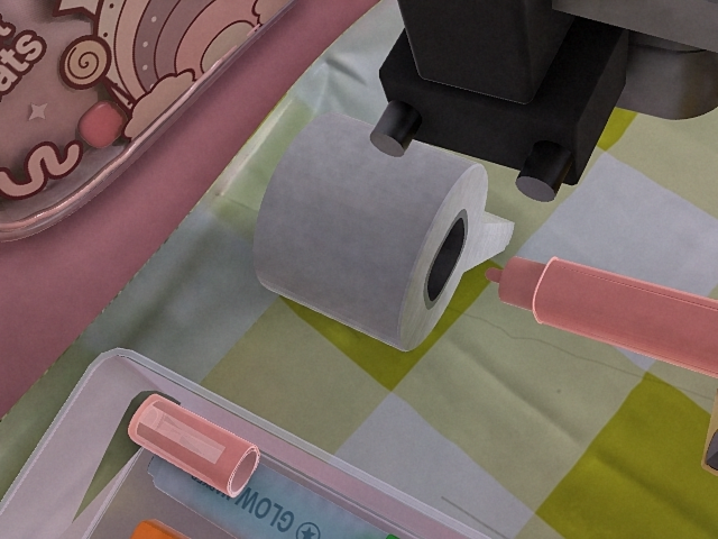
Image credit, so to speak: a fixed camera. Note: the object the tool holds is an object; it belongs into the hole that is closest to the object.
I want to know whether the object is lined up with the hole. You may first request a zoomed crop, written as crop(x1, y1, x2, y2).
crop(298, 119, 718, 539)
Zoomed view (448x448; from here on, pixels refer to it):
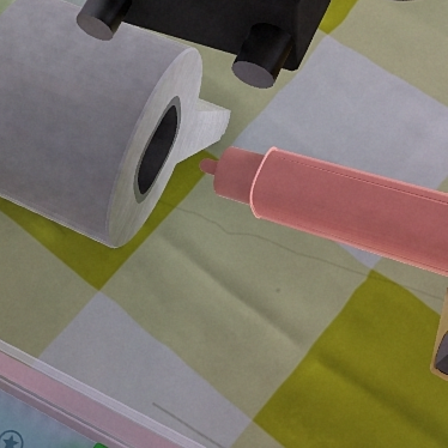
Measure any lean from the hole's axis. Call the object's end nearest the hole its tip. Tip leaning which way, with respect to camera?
Away from the camera.
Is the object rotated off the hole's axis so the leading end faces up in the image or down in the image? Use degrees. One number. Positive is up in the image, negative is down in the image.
-6
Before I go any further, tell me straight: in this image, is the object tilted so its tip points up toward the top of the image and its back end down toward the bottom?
No
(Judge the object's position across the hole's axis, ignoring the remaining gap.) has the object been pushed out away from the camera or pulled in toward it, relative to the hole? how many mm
pushed out away from the camera, 5 mm
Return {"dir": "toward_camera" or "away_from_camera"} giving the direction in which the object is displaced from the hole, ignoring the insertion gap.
{"dir": "away_from_camera"}
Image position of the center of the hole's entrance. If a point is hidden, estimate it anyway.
(158, 150)
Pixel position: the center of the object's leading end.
(200, 163)
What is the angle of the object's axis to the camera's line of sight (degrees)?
66°
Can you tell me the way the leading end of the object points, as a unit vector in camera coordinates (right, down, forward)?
[-0.80, -0.25, 0.55]
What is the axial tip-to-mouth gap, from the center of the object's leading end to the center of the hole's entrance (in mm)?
9 mm
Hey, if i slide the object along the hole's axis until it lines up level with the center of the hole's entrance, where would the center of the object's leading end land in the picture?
(164, 149)
